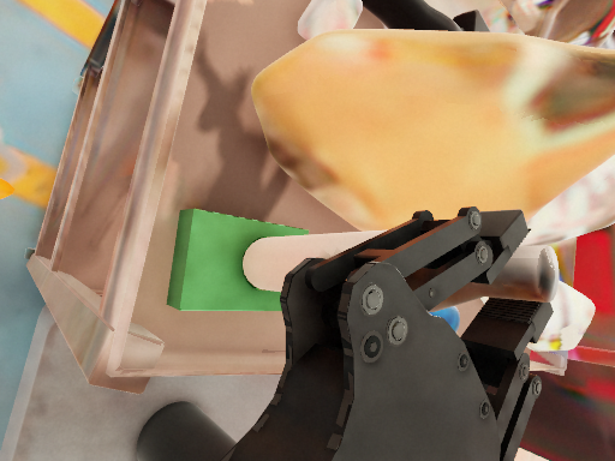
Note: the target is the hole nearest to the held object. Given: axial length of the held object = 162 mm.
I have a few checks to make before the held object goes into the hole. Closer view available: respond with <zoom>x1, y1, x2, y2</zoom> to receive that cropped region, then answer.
<zoom>190, 200, 320, 330</zoom>
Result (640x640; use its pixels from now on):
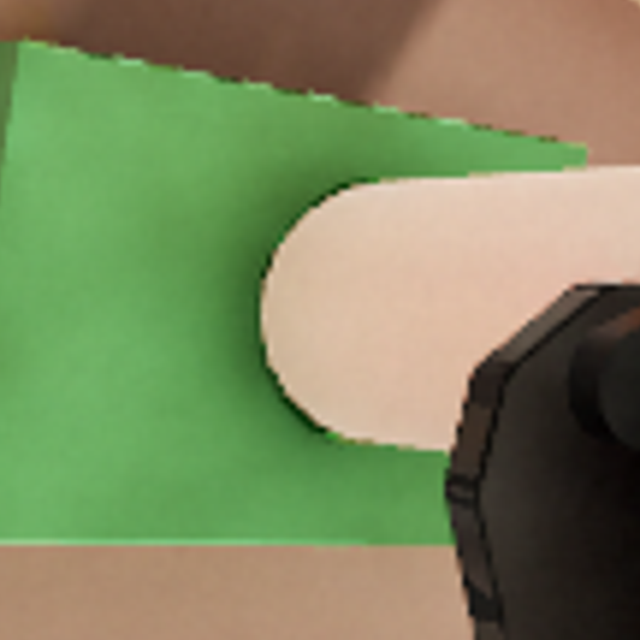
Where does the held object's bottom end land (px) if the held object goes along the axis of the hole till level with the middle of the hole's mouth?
(361, 309)
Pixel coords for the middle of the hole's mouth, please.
(380, 311)
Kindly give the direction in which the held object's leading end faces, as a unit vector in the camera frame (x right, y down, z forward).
[-0.63, 0.05, 0.77]
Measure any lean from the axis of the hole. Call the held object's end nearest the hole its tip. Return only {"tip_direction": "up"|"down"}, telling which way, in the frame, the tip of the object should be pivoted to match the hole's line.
{"tip_direction": "up"}
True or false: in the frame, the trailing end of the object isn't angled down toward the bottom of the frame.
True
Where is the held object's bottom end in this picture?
(371, 310)
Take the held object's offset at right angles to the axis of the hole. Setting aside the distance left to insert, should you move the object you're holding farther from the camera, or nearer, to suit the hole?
Farther
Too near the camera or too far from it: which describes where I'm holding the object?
Too near the camera.
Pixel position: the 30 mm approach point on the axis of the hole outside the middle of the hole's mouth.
(516, 329)
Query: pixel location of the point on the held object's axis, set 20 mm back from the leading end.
(460, 314)
